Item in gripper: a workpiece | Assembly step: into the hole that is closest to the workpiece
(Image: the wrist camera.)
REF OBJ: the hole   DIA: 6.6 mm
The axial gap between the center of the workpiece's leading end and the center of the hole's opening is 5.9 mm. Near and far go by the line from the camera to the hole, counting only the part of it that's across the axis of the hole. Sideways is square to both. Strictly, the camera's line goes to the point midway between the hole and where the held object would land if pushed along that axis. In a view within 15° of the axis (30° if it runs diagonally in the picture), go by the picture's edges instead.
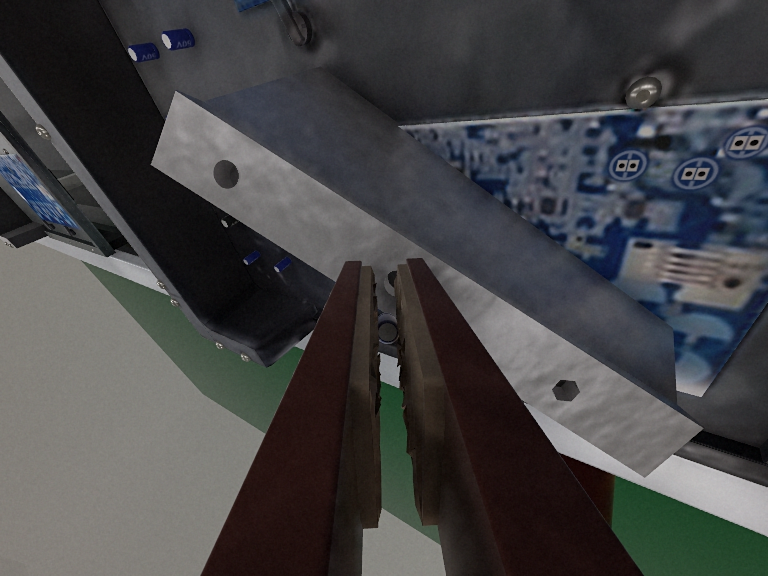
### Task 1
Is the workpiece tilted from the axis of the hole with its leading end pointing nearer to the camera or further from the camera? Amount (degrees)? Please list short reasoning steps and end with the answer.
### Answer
Leading end at (386, 322)
10 mm back along its center line: (387, 331)
If it were straight, that would be at (379, 340)
The difference has a component of 10.8 px nearer to the camera
At about 4.52 px/mm, that's 10.8 / 4.52 = 2.4 mm
Its back end leans asin(2.4 / 10) = 14° that way, so its leading end points further from the camera
=> Further, 14 degrees

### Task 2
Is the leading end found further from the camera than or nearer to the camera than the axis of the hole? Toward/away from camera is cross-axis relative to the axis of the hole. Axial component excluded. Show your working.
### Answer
Leading end at (386, 322), hole at (397, 283)
Gap along the axis ≈ 5.9 mm
Pushed straight in, it lands at (389, 314)
Its miss has a component of 31.5 px further from the camera
Scale that way ≈ 3.86 px/mm
Offset = 31.5 / 3.86 = 8.2 mm
=> Further

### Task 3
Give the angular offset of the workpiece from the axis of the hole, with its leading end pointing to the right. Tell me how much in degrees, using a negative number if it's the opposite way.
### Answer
-5

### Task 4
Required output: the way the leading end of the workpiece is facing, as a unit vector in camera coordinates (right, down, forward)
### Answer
[-0.02, -0.06, 1.00]

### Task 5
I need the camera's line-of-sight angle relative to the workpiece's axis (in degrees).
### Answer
10 degrees

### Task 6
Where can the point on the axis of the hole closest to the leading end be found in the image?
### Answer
(394, 290)
